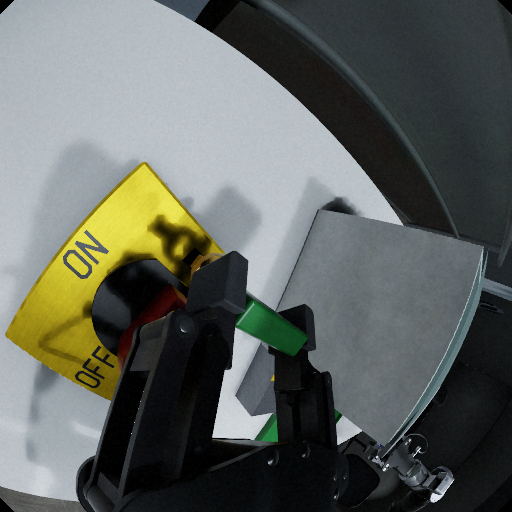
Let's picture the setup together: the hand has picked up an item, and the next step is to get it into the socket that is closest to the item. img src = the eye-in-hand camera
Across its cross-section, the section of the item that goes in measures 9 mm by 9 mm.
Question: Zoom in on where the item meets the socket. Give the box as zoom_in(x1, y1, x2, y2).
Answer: zoom_in(140, 220, 240, 320)
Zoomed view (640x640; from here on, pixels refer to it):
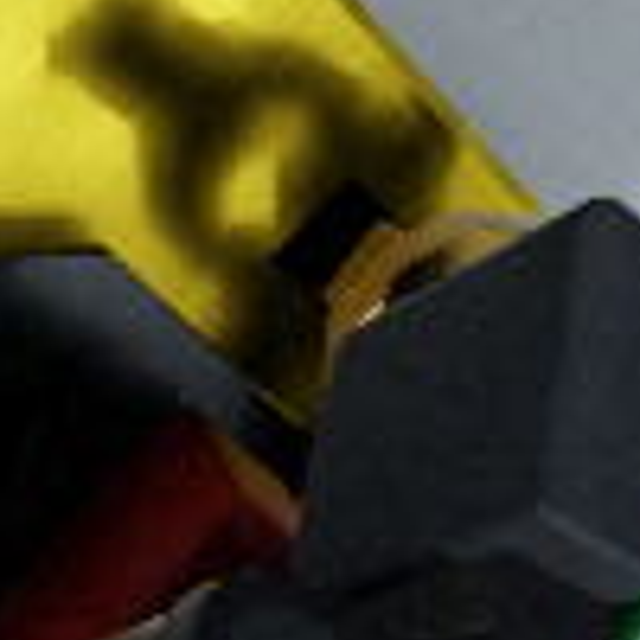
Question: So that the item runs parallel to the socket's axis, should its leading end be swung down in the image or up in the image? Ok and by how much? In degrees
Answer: 0°
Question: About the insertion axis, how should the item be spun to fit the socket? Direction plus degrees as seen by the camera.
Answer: CW 8°
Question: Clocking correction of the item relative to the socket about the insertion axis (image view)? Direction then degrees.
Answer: CW 8 deg
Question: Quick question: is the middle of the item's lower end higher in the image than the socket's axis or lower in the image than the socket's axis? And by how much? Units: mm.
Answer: 3 mm higher
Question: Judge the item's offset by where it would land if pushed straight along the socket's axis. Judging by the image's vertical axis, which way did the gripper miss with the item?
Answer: Up
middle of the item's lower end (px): x=377, y=277
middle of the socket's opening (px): x=348, y=255
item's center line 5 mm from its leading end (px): x=396, y=295
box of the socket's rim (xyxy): [275, 181, 419, 328]
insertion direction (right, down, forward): [-0.53, -0.26, 0.81]
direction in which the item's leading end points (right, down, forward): [-0.52, -0.27, 0.81]
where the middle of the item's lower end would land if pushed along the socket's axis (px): x=328, y=234
